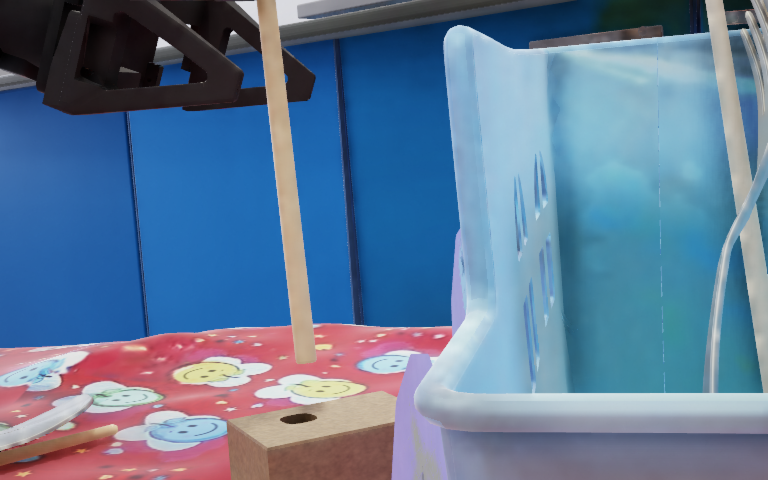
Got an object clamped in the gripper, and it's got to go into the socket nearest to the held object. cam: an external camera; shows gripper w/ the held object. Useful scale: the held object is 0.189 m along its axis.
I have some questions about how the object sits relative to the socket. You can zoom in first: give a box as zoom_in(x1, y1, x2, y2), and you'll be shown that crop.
zoom_in(170, 200, 450, 480)
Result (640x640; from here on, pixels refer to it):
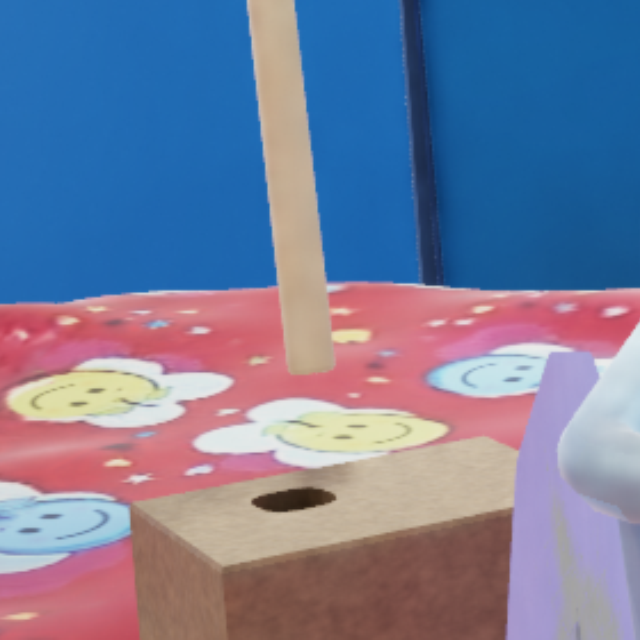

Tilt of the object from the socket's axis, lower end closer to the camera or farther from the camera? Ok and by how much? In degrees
13° closer

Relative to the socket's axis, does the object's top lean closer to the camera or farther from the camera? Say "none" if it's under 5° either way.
Farther

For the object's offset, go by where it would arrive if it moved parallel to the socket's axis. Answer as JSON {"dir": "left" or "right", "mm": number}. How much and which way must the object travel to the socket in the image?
{"dir": "left", "mm": 2.9}

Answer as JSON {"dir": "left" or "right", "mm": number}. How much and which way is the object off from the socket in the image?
{"dir": "right", "mm": 2.9}

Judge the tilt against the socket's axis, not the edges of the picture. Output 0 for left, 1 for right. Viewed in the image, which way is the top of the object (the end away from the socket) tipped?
0

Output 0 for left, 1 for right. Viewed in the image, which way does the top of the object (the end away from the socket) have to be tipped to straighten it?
1

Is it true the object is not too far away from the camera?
No
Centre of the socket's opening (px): (293, 499)
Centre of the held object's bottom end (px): (312, 373)
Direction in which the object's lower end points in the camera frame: [0.12, 0.99, -0.11]
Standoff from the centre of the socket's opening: 11.4 mm
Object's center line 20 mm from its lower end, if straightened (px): (297, 182)
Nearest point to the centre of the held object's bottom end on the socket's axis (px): (285, 389)
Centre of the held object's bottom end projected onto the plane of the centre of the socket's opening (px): (320, 481)
